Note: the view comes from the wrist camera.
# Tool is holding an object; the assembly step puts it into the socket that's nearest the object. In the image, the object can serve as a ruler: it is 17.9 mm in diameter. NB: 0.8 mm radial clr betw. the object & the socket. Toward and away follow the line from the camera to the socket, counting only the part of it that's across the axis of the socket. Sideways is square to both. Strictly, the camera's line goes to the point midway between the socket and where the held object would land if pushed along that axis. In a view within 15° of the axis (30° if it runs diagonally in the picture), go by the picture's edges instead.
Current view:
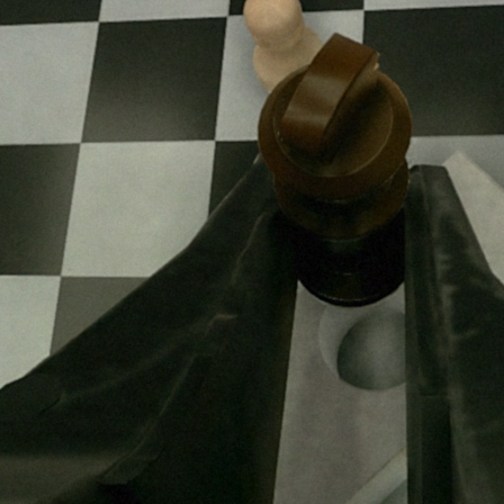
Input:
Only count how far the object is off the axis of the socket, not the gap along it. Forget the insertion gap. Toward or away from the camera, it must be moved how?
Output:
Toward the camera
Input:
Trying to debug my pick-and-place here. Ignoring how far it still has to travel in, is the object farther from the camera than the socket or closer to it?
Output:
Farther
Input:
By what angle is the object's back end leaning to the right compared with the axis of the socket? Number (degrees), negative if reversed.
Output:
5
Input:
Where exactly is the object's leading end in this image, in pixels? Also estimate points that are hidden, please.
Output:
(352, 255)
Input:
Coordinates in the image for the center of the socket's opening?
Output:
(375, 333)
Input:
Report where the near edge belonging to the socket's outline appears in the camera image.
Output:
(397, 386)
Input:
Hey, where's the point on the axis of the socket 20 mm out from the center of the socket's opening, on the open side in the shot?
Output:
(361, 301)
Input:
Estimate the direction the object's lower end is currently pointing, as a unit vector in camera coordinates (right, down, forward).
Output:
[0.11, 0.35, 0.93]
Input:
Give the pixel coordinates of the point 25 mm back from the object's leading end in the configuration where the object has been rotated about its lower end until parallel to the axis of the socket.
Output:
(326, 194)
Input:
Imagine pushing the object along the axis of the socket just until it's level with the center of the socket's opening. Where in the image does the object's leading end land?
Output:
(372, 304)
